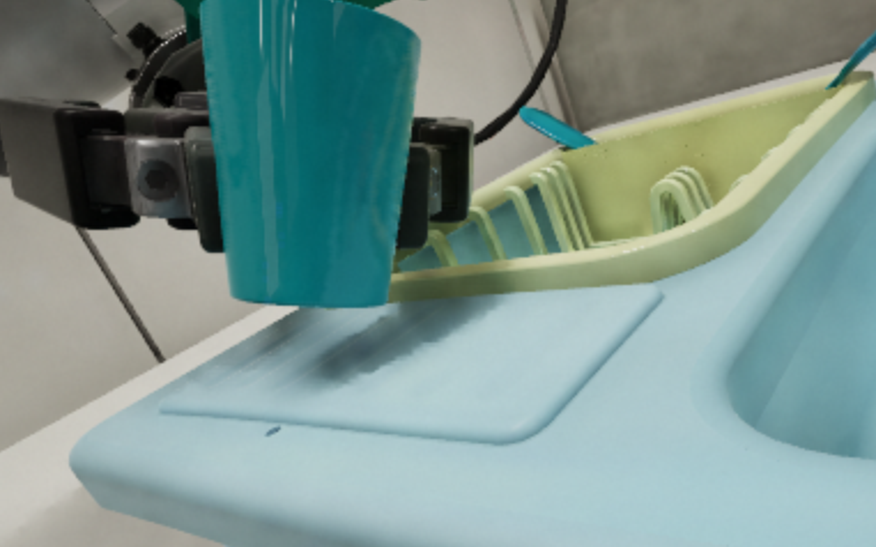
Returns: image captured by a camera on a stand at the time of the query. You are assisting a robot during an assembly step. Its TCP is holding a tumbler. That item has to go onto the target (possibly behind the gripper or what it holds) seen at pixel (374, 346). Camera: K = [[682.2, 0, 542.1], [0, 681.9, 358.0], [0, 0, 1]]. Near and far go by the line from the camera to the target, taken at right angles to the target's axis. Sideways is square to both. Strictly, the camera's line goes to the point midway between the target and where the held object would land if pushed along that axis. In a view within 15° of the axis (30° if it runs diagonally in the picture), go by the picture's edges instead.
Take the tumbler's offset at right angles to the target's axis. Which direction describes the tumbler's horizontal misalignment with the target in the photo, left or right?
Left

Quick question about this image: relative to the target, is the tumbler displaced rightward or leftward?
It's displaced leftward.

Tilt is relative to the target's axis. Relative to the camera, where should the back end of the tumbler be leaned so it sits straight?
Toward the camera

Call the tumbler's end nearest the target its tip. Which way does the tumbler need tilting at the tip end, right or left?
Right

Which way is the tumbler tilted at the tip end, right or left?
Left

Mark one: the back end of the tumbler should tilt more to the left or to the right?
left
